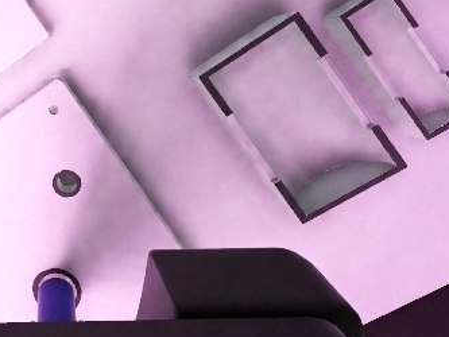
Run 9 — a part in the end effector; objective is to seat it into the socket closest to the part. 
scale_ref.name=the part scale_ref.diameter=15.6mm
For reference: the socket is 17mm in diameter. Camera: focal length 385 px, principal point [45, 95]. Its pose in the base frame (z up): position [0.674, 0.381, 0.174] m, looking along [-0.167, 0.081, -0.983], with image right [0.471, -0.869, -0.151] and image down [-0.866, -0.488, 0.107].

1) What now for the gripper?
Swing the part's tail end 9° left, pivoting on its leading end. Shift the part 1.9 mm away from the camera. Then guide it straight in.
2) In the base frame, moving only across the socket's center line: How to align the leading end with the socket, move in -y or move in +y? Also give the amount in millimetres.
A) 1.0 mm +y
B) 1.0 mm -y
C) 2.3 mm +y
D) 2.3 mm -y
B
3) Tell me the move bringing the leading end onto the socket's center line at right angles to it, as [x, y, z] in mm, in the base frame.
[-1.6, -1.0, 0.0]
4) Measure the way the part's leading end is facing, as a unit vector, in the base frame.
[-0.02, 0.15, -0.99]
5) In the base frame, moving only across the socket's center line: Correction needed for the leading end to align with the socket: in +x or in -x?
-x
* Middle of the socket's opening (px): [57, 291]
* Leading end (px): [55, 293]
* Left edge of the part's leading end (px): [38, 290]
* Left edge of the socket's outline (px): [38, 286]
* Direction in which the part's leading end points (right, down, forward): [0.00, -0.16, 0.99]
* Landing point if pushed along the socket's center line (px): [56, 287]
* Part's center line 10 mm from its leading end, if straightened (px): [52, 308]
